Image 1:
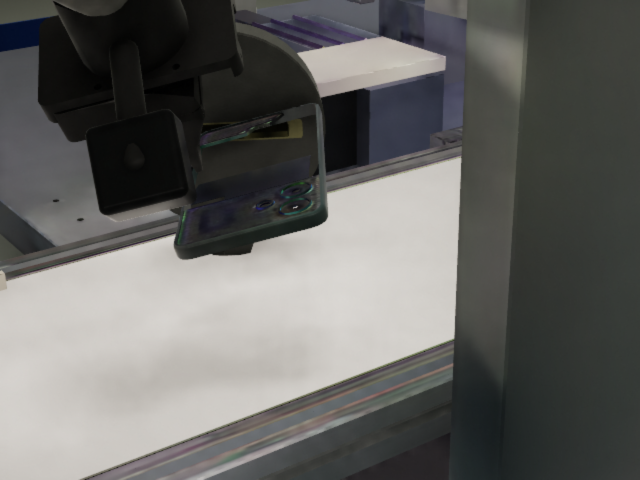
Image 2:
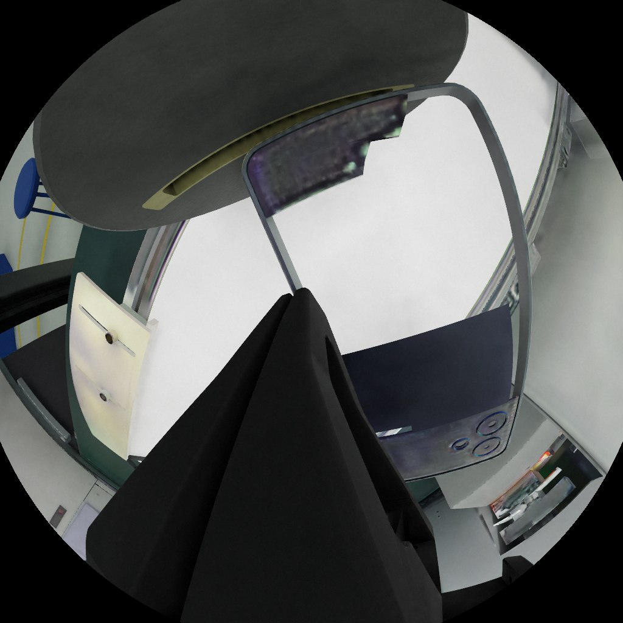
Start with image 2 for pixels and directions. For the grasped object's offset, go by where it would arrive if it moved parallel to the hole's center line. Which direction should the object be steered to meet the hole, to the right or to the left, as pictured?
It should be steered to the left.
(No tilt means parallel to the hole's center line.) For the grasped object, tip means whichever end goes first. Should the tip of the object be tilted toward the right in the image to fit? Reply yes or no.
no
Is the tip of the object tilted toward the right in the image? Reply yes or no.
yes
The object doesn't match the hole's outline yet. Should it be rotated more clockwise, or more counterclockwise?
It should be rotated more clockwise.
